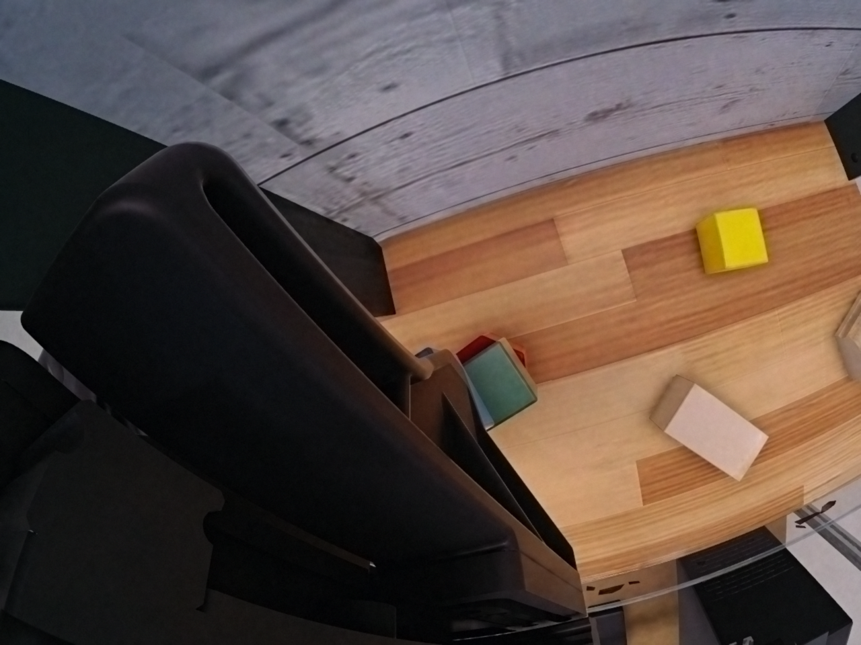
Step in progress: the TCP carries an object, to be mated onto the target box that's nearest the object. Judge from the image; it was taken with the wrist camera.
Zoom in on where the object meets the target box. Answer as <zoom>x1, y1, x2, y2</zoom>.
<zoom>340, 240, 620, 520</zoom>
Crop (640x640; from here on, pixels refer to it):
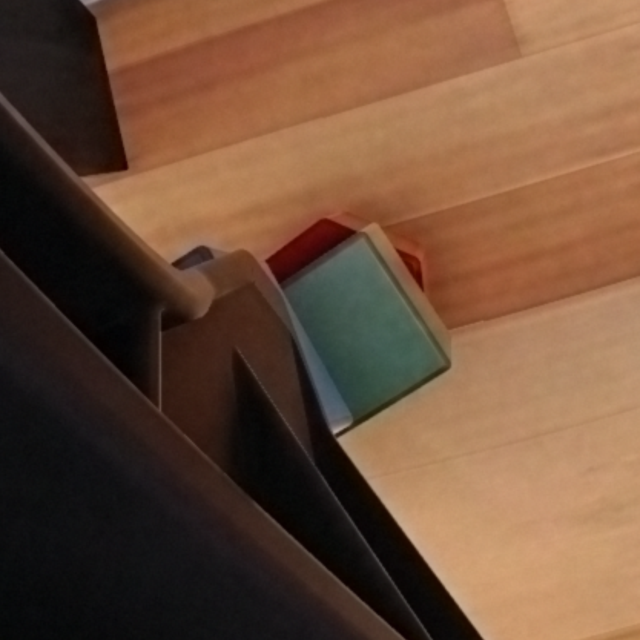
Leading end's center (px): (237, 382)
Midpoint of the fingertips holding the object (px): (153, 315)
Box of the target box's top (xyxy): [224, 227, 455, 454]
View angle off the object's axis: 20°
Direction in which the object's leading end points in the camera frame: [0.37, 0.15, 0.92]

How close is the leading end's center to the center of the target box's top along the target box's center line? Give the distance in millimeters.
Can't tell exactly from nearly end-on: about 8 to 26 mm. A side view would settle it.
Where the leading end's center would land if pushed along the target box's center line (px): (253, 367)

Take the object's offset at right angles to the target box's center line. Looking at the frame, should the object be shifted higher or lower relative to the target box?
Higher

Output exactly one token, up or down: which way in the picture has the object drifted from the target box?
down

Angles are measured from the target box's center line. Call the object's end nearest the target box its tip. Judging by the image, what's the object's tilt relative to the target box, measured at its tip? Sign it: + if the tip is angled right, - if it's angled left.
7°

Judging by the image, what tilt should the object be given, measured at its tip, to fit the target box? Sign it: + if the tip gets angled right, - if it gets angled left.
-7°

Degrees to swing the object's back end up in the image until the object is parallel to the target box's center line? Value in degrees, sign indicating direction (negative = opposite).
-10

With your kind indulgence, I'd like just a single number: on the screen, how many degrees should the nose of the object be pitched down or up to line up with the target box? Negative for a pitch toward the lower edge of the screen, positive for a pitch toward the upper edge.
+10°

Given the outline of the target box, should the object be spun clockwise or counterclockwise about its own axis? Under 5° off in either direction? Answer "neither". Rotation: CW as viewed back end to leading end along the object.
neither
